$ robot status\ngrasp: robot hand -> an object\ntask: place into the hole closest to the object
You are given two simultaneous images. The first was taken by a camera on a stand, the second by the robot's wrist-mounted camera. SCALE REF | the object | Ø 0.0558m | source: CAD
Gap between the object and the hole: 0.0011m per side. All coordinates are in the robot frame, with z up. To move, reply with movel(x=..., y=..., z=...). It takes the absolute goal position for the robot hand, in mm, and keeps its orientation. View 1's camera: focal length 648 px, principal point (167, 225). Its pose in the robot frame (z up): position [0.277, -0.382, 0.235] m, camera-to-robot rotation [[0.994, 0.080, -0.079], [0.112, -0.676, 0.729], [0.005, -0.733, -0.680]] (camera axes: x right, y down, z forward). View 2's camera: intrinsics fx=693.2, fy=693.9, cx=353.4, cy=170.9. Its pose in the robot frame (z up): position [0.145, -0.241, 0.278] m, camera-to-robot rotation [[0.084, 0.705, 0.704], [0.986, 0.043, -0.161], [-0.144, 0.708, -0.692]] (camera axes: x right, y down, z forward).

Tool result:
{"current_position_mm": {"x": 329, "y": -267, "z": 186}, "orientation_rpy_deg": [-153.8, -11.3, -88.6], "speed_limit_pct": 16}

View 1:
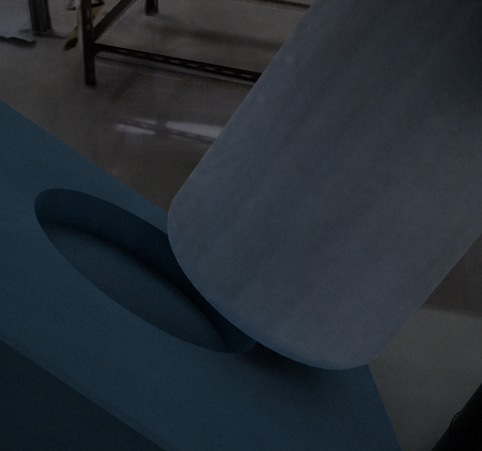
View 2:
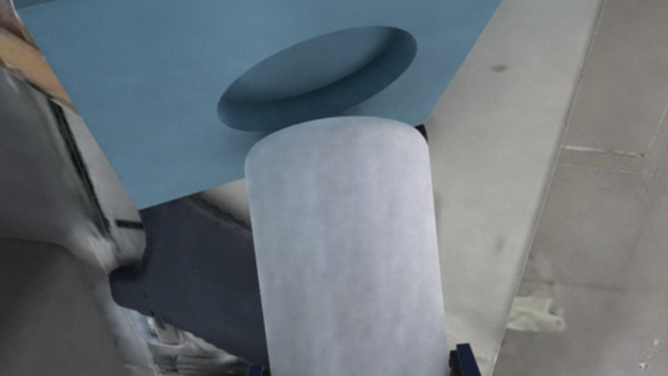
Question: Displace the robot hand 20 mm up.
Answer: movel(x=329, y=-267, z=206)

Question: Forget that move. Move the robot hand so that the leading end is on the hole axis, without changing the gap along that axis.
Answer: movel(x=308, y=-263, z=198)
